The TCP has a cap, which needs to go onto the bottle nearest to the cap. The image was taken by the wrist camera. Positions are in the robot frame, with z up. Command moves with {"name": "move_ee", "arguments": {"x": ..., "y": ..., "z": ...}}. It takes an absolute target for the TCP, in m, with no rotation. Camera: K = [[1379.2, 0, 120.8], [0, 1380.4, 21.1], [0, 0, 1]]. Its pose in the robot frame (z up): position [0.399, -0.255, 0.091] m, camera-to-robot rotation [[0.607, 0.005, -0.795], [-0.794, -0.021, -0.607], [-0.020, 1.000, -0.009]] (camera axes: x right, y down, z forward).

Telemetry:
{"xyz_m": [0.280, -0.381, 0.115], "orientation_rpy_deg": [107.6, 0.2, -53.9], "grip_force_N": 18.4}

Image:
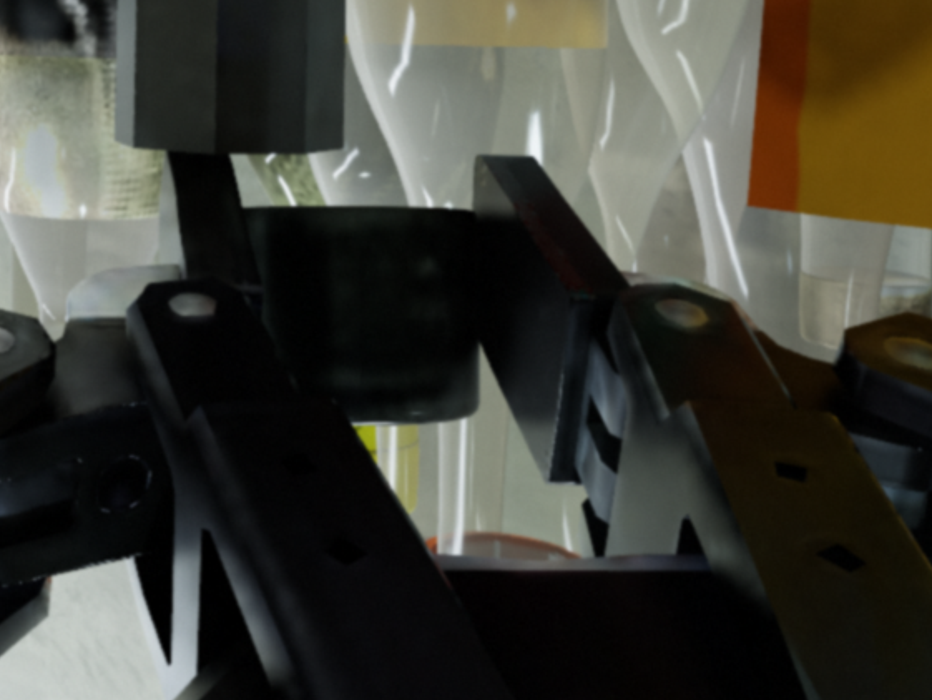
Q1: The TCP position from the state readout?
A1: [0.280, -0.381, 0.115]
